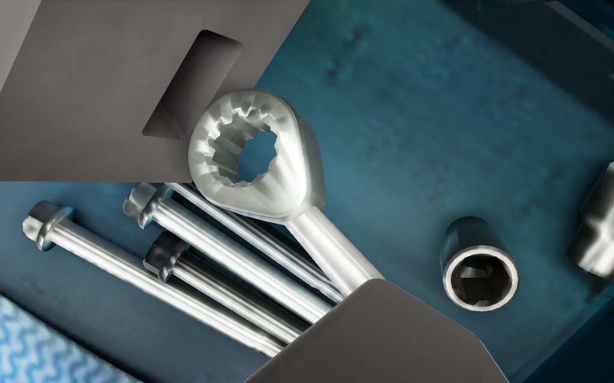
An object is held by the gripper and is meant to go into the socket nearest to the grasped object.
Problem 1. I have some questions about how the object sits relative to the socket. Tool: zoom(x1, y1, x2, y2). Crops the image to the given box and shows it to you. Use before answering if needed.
zoom(50, 10, 400, 360)
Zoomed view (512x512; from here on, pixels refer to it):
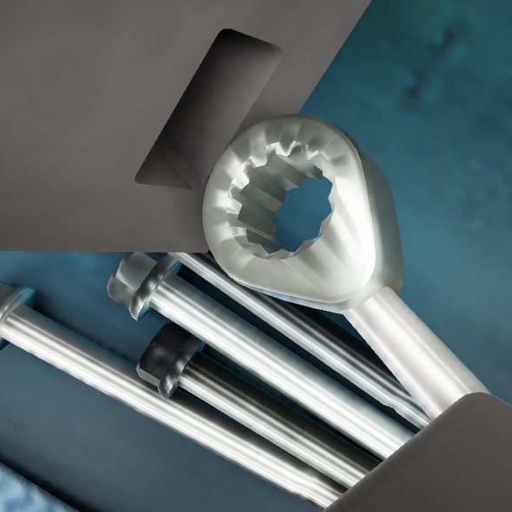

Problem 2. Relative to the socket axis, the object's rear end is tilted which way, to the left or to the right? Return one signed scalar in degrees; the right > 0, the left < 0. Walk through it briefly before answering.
Leading end at (248, 155)
30 mm back along its center line: (449, 374)
If it were straight, that would be at (451, 372)
The difference has a component of 1.9 px to the left
At about 11.8 px/mm, that's 1.9 / 11.8 = 0.2 mm
Its rear end leans asin(0.2 / 30) = 0° that way
Answer: 0

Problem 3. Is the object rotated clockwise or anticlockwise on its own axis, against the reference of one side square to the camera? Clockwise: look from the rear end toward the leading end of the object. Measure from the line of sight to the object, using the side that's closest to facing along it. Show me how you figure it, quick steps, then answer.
Across its leading end, its midline runs from (216, 190) to (281, 120)
Square to the camera, that would run from (212, 188) to (284, 123)
So it's rolled about 9° anticlockwise
Answer: Anticlockwise

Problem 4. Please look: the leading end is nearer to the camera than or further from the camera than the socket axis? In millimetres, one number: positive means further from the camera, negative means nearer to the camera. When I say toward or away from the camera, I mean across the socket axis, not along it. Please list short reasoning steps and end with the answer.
Leading end at (248, 155), socket at (210, 115)
Gap along the axis ≈ 6.8 mm
Pushed straight in, it lands at (210, 115)
Its miss has a component of 0.3 px further from the camera
Scale that way ≈ 6.31 px/mm
Offset = 0.3 / 6.31 = 0.0 mm
Answer: 0.0

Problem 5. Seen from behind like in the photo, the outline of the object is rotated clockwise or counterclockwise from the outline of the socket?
clockwise

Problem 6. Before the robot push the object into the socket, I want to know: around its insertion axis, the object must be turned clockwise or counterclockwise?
Counterclockwise
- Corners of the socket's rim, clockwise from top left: (222, 25), (287, 49), (199, 190), (131, 183)
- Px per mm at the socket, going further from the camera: 6.3
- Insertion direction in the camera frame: [-0.63, -0.67, 0.39]
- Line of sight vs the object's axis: 55°
